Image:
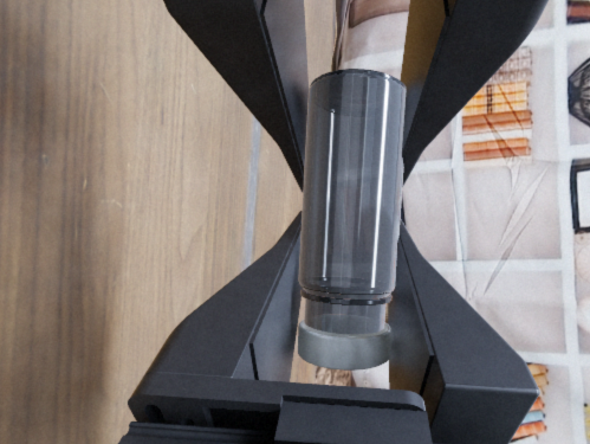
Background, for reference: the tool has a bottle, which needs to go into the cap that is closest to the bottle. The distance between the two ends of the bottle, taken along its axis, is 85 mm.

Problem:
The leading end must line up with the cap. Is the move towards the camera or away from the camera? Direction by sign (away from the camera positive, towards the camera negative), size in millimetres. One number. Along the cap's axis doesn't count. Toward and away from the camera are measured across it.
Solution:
1.9
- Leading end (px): [344, 323]
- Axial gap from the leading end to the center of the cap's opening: 1.1 mm
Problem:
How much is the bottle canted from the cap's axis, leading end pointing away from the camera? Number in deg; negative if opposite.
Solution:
-1
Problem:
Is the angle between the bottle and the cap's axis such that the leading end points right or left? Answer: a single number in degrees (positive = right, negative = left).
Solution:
-1
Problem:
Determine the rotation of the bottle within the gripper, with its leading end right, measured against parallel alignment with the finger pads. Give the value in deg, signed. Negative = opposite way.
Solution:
0
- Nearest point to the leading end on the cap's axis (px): [345, 321]
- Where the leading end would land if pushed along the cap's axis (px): [344, 325]
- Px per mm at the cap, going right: 2.6
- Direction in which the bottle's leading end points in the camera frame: [-0.06, 1.00, 0.05]
